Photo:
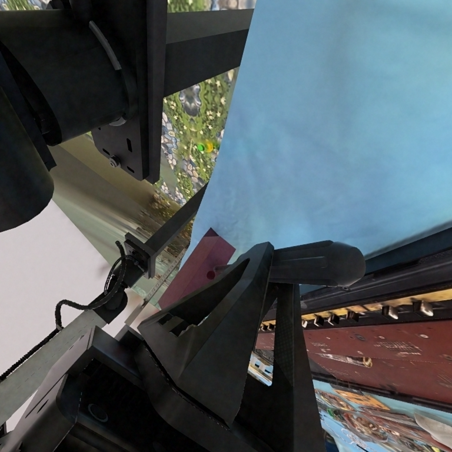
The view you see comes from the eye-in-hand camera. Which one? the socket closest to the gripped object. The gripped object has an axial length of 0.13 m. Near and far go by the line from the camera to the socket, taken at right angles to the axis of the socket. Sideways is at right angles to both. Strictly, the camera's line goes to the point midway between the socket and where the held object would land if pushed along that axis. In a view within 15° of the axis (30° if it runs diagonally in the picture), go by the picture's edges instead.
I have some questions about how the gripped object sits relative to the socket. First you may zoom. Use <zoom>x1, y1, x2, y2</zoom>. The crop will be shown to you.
<zoom>170, 210, 270, 310</zoom>
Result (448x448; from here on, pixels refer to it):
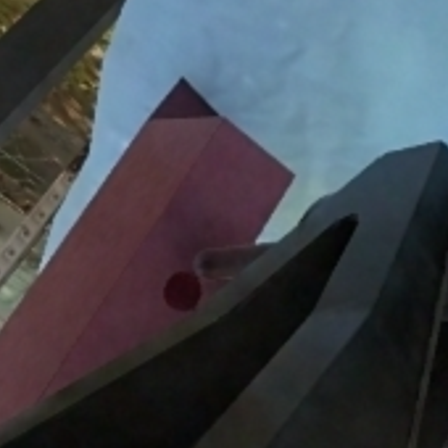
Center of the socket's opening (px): [182, 291]
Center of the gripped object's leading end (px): [204, 264]
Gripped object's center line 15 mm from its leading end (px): [236, 263]
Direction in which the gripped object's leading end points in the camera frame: [-0.47, 0.21, 0.85]
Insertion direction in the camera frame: [-0.46, 0.07, 0.89]
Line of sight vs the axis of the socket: 25 deg
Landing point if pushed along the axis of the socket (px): [200, 263]

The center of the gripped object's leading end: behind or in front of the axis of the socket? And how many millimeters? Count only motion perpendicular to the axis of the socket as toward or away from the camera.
Behind, 2 mm

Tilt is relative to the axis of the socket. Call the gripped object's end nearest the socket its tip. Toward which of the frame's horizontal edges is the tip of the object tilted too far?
Toward the bottom edge
